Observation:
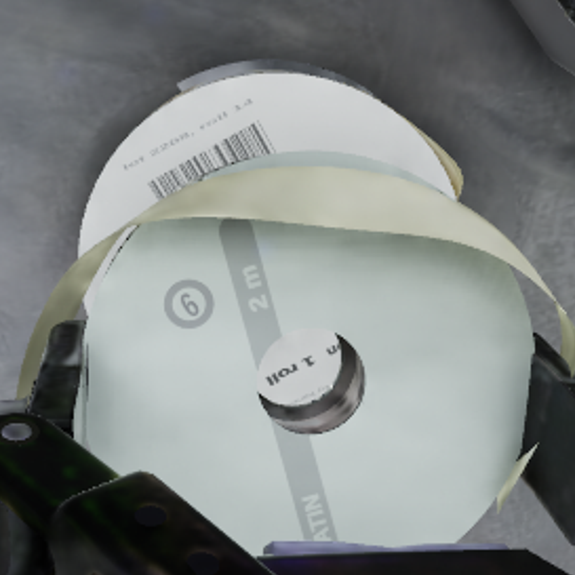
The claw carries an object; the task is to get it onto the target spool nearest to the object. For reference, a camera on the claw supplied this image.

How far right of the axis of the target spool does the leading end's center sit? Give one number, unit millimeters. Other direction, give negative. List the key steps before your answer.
Leading end at (292, 357), target spool at (272, 270)
Gap along the axis ≈ 45.9 mm
Pushed straight on, it lands at (269, 272)
Its miss has a component of 3.4 px left
Scale that way ≈ 3.93 px/mm
Offset = 3.4 / 3.93 = 0.9 mm
So: -0.9
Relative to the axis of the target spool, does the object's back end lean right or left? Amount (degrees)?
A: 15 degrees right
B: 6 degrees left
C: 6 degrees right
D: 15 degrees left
C
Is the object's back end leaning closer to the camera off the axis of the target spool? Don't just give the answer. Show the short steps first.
Leading end at (292, 357)
30 mm back along its center line: (321, 396)
If it were straight, that would be at (316, 440)
The difference has a component of 37.6 px closer to the camera
At about 5.05 px/mm, that's 37.6 / 5.05 = 7.4 mm
Its back end leans asin(7.4 / 30) = 14° that way, so its leading end points farther from the camera
So: yes
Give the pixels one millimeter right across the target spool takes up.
3.9
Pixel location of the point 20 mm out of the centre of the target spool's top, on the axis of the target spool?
(281, 303)
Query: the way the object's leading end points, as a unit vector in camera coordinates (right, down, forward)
[-0.07, -0.11, 0.99]
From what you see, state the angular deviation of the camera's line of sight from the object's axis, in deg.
16 degrees
